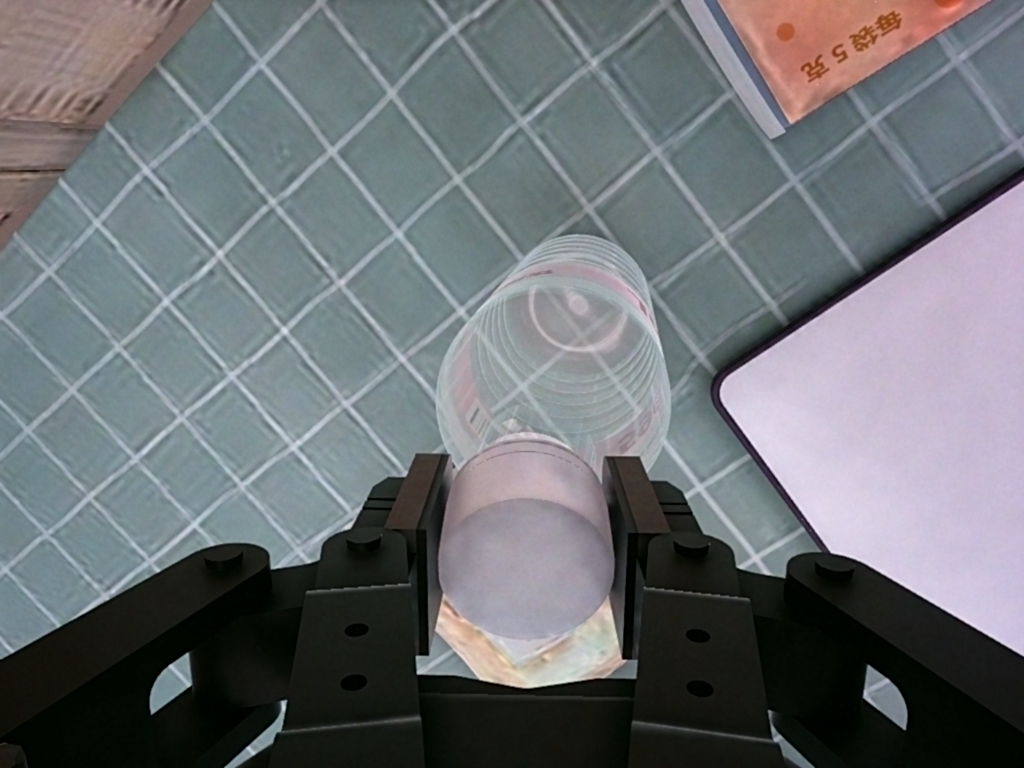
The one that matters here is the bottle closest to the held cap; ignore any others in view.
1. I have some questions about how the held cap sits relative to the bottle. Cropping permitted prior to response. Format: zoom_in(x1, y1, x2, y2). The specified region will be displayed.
zoom_in(420, 400, 670, 650)
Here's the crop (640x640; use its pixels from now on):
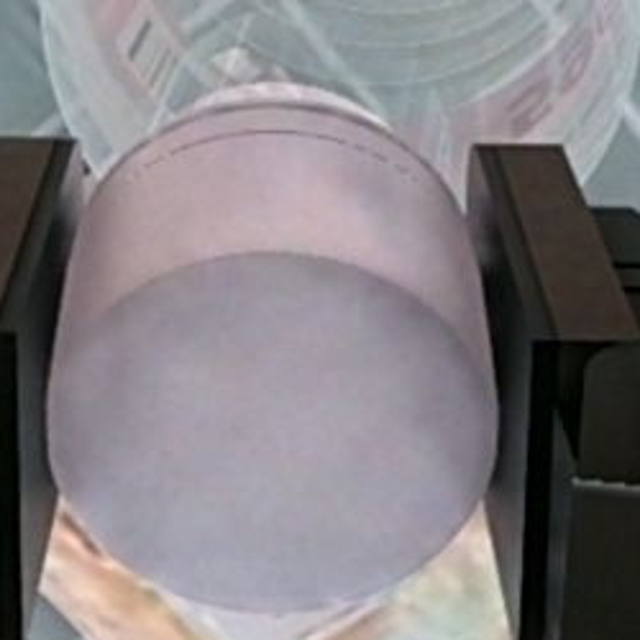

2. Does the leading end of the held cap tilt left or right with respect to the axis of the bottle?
Left
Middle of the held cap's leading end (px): (272, 273)
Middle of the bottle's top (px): (278, 236)
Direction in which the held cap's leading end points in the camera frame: [0.02, -0.41, 0.91]
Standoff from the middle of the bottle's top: 6.9 mm
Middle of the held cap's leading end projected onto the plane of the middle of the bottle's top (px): (282, 237)
